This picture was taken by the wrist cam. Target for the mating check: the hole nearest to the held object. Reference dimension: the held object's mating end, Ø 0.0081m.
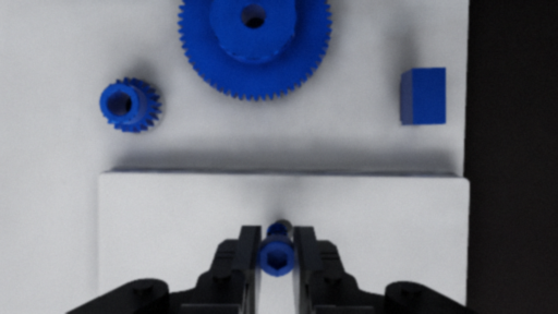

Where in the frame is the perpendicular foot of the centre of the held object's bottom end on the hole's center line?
(282, 232)
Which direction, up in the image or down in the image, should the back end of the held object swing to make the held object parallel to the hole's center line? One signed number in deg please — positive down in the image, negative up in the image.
-7
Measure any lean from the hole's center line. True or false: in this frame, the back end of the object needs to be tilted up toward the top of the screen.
True
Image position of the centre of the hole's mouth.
(282, 230)
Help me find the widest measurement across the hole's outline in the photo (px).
22 px
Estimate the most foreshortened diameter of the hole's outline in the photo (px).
22 px
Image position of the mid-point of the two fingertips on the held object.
(276, 260)
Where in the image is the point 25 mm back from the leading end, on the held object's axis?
(277, 255)
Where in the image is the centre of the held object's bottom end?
(276, 232)
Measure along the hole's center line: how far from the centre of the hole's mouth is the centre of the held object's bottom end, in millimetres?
Can't tell exactly when looking along the axis: roughly 0 to 6 mm. A side view would settle it.
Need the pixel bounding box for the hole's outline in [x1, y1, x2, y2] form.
[271, 219, 293, 241]
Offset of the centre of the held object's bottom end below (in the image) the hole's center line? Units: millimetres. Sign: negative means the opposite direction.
0.0
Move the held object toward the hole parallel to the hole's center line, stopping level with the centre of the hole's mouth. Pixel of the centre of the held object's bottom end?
(276, 230)
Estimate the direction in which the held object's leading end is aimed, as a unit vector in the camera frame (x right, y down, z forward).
[-0.01, -0.16, 0.99]
